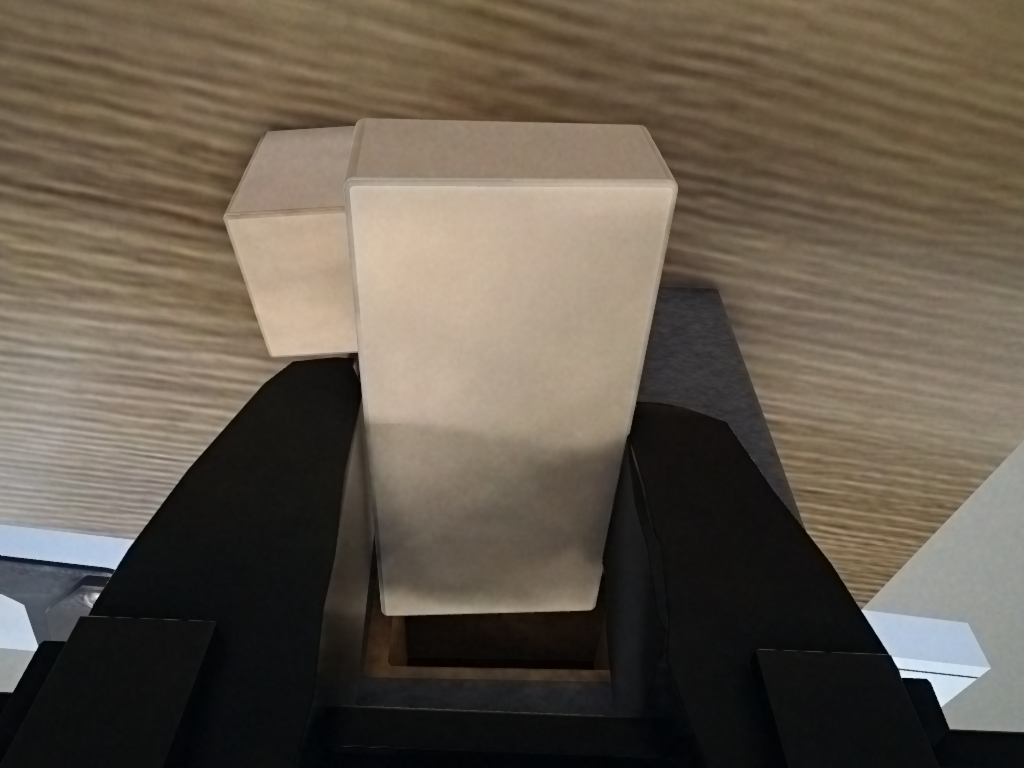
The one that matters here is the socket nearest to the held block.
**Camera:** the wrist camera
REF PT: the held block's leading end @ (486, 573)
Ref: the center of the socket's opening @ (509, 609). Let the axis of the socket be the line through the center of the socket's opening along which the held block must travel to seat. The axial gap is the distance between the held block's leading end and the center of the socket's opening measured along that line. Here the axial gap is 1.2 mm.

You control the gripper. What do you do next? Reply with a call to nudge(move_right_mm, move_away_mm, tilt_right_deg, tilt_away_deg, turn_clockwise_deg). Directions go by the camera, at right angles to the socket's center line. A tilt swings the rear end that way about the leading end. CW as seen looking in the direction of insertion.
nudge(3.4, -4.7, 0, -3, 5)

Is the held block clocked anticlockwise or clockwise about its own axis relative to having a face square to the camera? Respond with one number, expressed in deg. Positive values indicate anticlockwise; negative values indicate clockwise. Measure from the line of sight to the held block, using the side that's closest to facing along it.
+6

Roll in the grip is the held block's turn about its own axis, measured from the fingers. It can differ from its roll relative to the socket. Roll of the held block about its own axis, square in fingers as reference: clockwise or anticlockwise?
Anticlockwise

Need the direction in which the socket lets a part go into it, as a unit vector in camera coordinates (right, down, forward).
[-0.05, 0.75, 0.66]

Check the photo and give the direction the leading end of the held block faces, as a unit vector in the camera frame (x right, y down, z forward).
[-0.06, 0.78, 0.62]

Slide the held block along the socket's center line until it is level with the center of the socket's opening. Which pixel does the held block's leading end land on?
(486, 578)
